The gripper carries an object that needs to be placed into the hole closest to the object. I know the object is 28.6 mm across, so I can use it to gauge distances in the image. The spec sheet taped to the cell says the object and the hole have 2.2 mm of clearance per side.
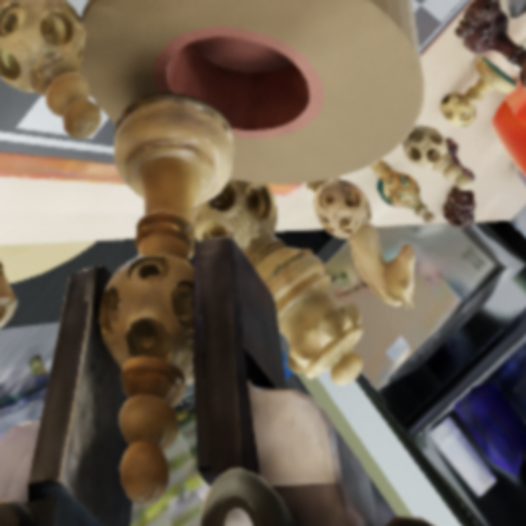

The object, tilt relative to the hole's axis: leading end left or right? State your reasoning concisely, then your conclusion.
Leading end at (174, 135)
50 mm back along its center line: (154, 363)
If it were straight, that would be at (123, 372)
The difference has a component of 30.0 px right
At about 5.84 px/mm, that's 30.0 / 5.84 = 5.1 mm
Its back end leans asin(5.1 / 50) = 6° that way, so its leading end points left
=> Left
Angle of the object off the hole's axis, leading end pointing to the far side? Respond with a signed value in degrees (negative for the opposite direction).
8
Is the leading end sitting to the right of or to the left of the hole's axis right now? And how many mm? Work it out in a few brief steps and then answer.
Leading end at (174, 135), hole at (235, 86)
Gap along the axis ≈ 9.3 mm
Pushed straight in, it lands at (181, 103)
Its miss has a component of 51.0 px left
Scale that way ≈ 4.2 px/mm
Offset = 51.0 / 4.2 = 12.1 mm
=> 12.1 mm left
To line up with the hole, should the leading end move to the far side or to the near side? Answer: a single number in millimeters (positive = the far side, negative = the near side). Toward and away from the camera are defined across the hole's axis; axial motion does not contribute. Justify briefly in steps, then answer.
Leading end at (174, 135), hole at (235, 86)
Gap along the axis ≈ 9.3 mm
Pushed straight in, it lands at (181, 103)
Its miss has a component of 29.0 px to the far side
Scale that way ≈ 2.58 px/mm
Offset = 29.0 / 2.58 = 11.2 mm
=> -11.2
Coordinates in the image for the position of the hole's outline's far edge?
(226, 127)
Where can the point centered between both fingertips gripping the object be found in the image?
(171, 277)
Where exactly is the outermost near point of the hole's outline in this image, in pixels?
(246, 38)
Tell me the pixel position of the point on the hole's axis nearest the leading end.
(231, 119)
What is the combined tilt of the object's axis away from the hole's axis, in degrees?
10
